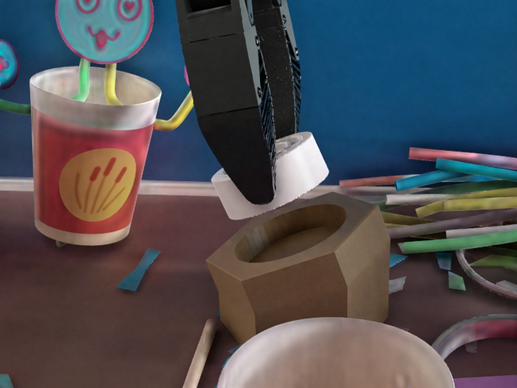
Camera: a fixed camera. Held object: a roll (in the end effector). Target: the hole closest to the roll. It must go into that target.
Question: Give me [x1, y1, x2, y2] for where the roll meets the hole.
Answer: [190, 90, 430, 330]
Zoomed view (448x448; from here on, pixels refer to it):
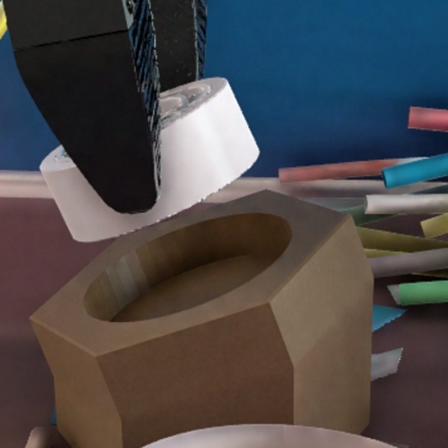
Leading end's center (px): [166, 194]
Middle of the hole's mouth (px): [186, 265]
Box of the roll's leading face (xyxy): [73, 147, 259, 242]
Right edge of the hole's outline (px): [290, 225]
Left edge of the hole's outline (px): [82, 306]
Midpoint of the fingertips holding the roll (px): [160, 191]
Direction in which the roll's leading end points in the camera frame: [0.42, 0.89, 0.20]
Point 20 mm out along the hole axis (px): [160, 196]
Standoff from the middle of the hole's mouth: 21 mm
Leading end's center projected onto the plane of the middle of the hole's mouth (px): [194, 266]
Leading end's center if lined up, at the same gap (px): [158, 193]
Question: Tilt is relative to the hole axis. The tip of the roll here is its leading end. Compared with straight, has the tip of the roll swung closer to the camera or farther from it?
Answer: closer
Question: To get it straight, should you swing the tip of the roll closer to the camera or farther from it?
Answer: farther
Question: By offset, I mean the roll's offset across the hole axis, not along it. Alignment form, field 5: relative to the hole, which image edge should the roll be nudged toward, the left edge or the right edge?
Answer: Left edge
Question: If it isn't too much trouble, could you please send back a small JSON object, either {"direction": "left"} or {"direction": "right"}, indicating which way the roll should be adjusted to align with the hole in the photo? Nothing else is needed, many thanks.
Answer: {"direction": "left"}
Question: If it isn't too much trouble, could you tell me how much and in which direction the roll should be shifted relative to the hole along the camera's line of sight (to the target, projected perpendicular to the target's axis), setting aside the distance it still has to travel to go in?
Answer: 3 mm away from the camera
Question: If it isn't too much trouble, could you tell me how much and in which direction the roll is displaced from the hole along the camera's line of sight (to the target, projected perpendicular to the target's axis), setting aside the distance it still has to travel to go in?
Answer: 3 mm toward the camera
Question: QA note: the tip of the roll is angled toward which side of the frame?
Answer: Right
